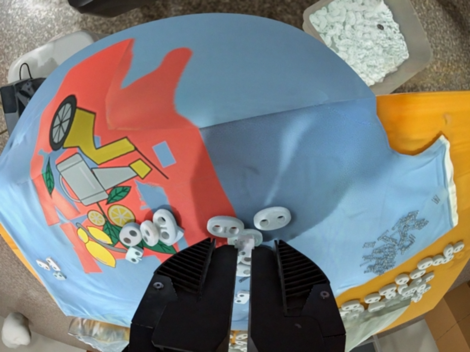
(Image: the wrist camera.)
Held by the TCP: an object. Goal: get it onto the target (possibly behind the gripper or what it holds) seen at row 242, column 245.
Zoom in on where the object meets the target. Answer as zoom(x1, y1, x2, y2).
zoom(190, 200, 290, 300)
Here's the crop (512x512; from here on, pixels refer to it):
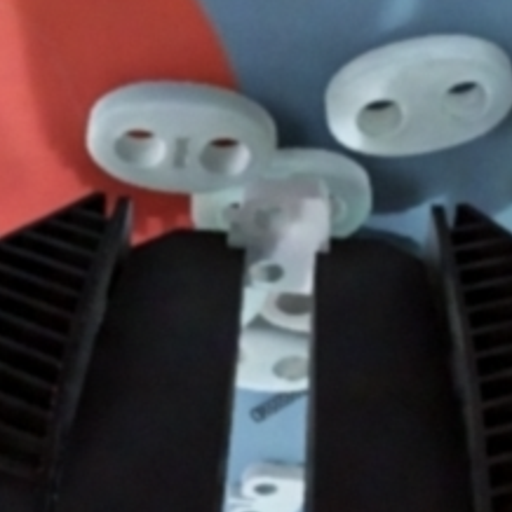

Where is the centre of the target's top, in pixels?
x=281, y=215

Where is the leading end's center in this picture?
x=279, y=227

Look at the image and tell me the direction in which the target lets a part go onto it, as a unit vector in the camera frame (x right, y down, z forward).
[0.00, -0.49, 0.87]

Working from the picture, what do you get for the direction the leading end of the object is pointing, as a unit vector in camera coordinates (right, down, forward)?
[0.07, -0.52, 0.85]

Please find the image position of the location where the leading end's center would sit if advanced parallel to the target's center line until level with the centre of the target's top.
x=278, y=216

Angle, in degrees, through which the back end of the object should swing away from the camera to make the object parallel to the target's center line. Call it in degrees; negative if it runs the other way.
-2

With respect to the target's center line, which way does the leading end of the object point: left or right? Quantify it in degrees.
4° right

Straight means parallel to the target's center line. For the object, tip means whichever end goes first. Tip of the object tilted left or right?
Right

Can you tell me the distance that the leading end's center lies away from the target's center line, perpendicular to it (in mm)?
0
